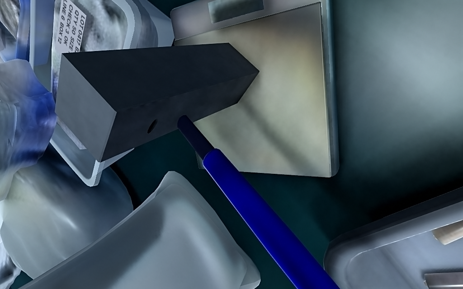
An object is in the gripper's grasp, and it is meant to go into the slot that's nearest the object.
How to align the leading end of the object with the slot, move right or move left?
left
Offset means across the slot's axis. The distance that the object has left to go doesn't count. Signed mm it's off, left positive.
-10 mm
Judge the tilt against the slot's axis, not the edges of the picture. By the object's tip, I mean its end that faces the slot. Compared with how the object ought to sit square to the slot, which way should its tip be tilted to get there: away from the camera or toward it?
Toward it
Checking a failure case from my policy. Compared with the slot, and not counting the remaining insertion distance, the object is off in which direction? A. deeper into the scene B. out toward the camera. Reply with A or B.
B
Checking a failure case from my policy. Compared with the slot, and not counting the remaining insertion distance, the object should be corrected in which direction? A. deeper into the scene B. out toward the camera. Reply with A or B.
A
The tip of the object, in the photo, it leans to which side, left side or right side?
right
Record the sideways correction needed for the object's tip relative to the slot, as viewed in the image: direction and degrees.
Left, 5°
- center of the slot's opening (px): (152, 126)
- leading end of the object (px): (178, 117)
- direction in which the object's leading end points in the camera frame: [-0.63, -0.73, 0.26]
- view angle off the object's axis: 63 degrees
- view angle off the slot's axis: 66 degrees
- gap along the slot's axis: 7 mm
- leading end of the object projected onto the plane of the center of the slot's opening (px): (167, 106)
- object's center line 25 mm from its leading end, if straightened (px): (222, 163)
